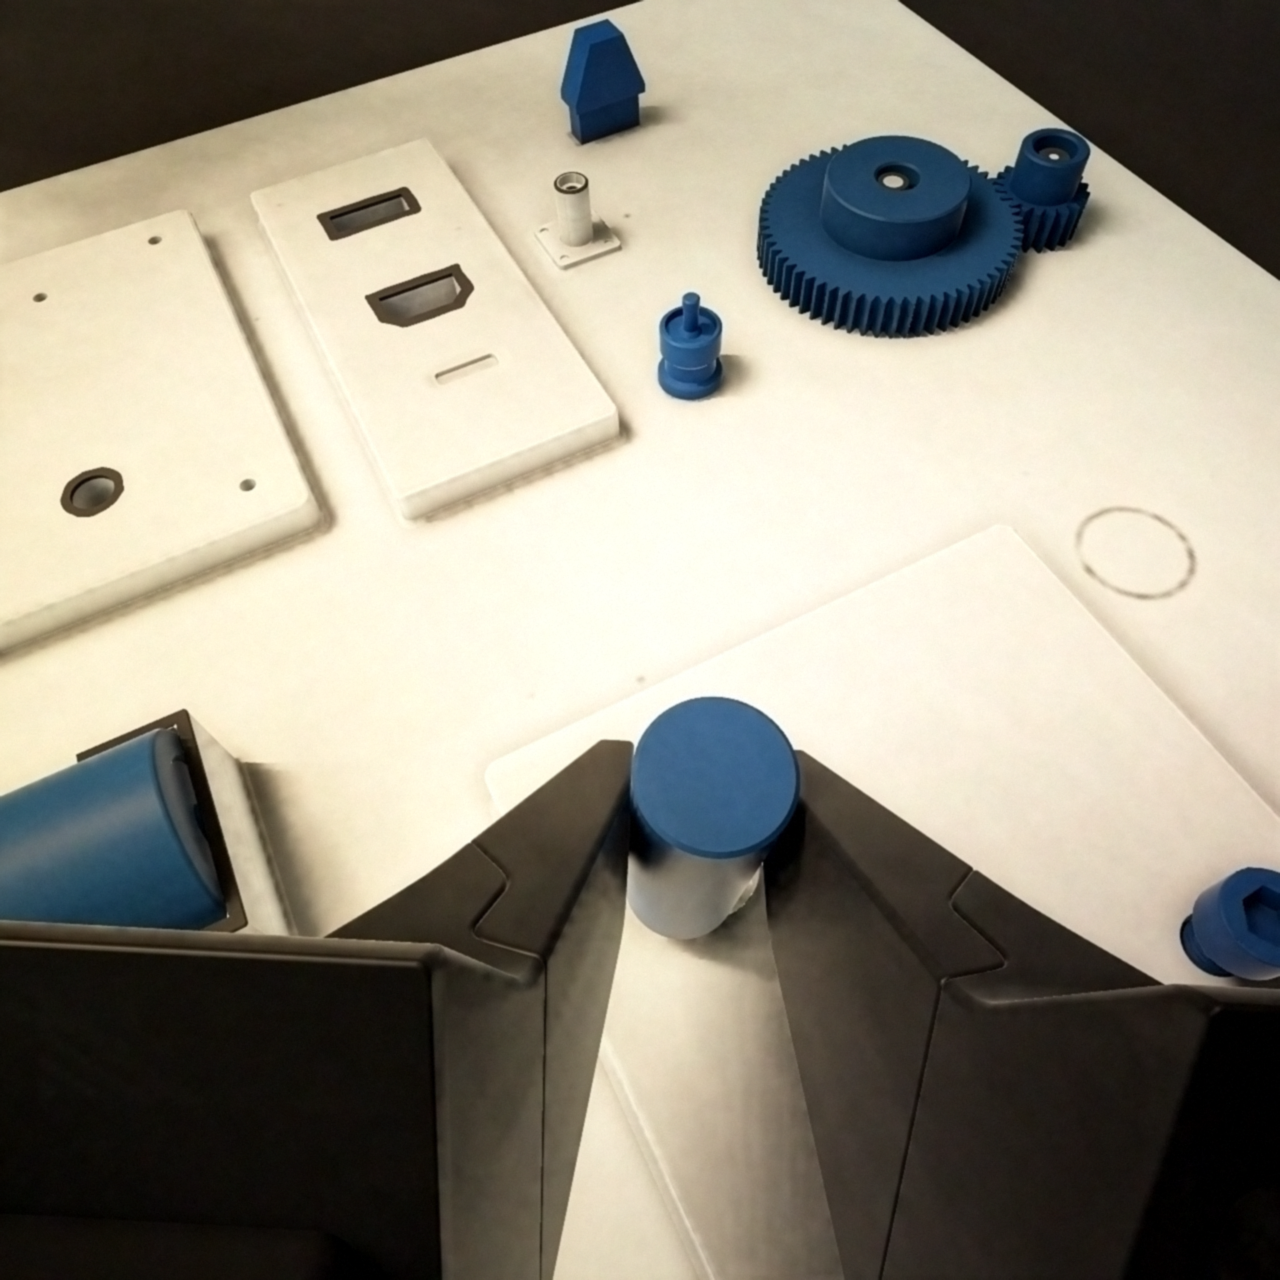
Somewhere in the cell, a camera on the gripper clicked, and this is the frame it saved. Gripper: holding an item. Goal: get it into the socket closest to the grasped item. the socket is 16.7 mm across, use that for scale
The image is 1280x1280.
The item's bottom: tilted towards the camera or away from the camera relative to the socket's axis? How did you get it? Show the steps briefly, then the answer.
If it were straight, the item would be seen about 17° from end-on
It's seen about 12° from end-on
Its back end leans 17 - 12 = 5° towards the camera, so its bottom points away from the camera
Final answer: away

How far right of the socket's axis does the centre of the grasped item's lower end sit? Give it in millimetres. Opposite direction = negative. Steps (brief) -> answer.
Bottom at [680, 881], socket at [703, 863]
Gap along the axis ≈ 7.5 mm
Pushed straight in, it lands at [680, 896]
Its miss has a component of 21.6 px left
Scale that way ≈ 6.68 px/mm
Offset = 21.6 / 6.68 = 3.2 mm
Final answer: -3.2

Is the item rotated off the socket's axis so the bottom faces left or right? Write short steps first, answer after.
Bottom at [680, 881]
30 mm back along its center line: [699, 825]
If it were straight, that would be at [680, 804]
The difference has a component of 19.3 px right
At about 8.82 px/mm, that's 19.3 / 8.82 = 2.2 mm
Its back end leans asin(2.2 / 30) = 4° that way, so its bottom points left
Final answer: left

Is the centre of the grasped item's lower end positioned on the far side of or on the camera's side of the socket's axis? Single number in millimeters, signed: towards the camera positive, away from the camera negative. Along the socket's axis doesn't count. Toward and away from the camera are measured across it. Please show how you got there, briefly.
Bottom at [680, 881], socket at [703, 863]
Gap along the axis ≈ 7.5 mm
Pushed straight in, it lands at [680, 896]
Its miss has a component of 33.9 px towards the camera
Scale that way ≈ 6.59 px/mm
Offset = 33.9 / 6.59 = 5.1 mm
Final answer: 5.1
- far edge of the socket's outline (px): [705, 810]
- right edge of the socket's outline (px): [759, 866]
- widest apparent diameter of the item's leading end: 115 px
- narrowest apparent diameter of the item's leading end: 112 px
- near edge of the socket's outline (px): [701, 919]
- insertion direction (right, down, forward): [0.04, 0.52, 0.86]
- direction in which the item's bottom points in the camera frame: [-0.03, 0.44, 0.90]
